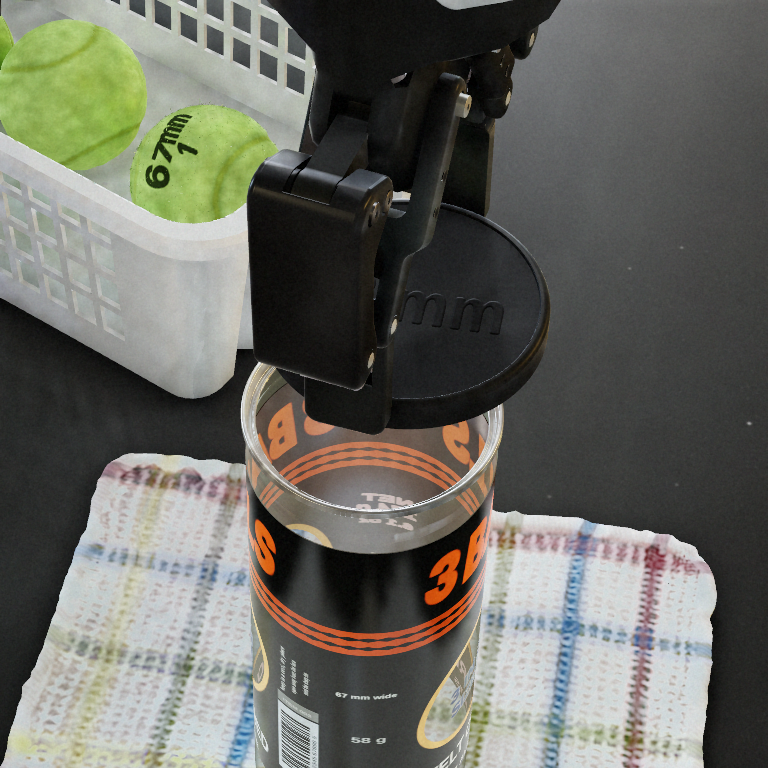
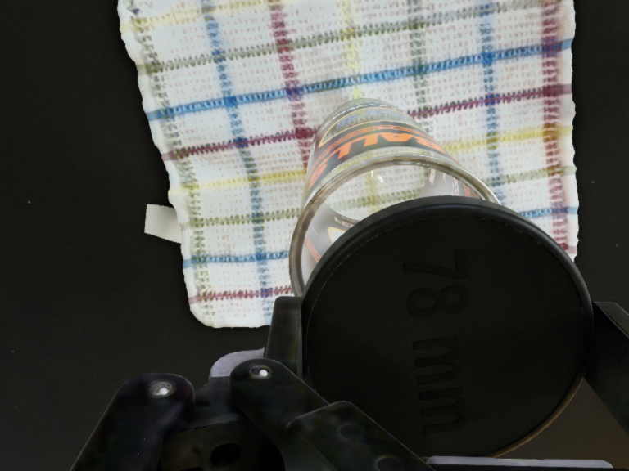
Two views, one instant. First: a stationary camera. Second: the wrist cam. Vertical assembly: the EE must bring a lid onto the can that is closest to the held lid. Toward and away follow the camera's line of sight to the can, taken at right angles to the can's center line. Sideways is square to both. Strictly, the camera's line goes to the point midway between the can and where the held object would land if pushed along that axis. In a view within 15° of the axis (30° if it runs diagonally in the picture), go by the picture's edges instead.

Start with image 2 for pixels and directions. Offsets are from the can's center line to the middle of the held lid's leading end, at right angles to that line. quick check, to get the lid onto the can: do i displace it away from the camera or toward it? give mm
toward the camera, 8.1 mm
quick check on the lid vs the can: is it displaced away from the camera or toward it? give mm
away from the camera, 8.1 mm
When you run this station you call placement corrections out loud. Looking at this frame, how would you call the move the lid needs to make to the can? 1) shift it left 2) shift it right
1
